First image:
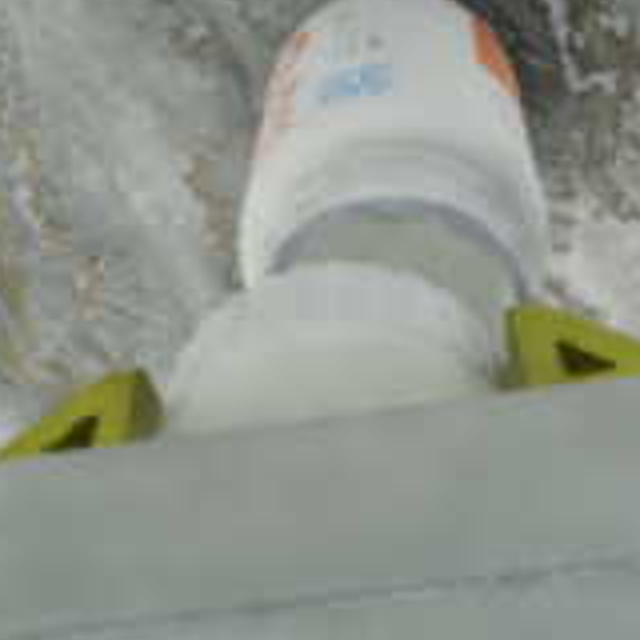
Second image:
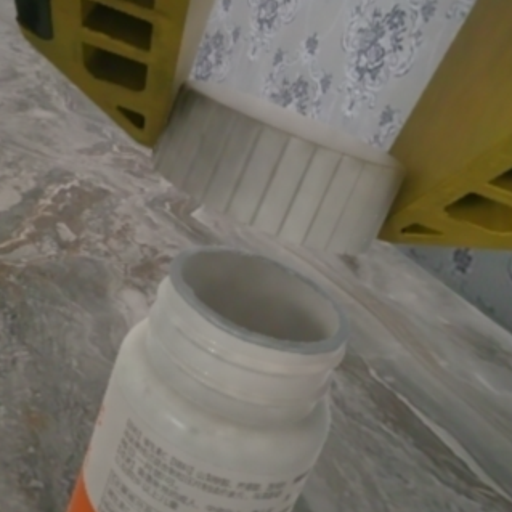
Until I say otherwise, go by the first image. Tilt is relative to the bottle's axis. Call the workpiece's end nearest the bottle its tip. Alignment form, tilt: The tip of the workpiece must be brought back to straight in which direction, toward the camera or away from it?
The tip must be brought back 7° toward the camera.
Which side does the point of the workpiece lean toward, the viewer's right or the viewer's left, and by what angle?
The viewer's left, 2°
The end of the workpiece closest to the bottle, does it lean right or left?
It leans left.
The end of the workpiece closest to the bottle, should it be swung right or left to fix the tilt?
It should be swung right.
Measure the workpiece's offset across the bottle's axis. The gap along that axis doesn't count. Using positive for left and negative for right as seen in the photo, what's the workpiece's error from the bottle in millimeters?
+6.2 mm
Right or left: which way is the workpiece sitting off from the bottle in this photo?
left
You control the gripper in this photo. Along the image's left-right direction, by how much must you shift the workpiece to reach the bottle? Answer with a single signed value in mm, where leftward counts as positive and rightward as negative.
-6.2 mm
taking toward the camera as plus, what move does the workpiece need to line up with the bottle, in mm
+3.5 mm
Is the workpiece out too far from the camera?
Yes
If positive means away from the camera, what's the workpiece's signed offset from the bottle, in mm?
+3.5 mm
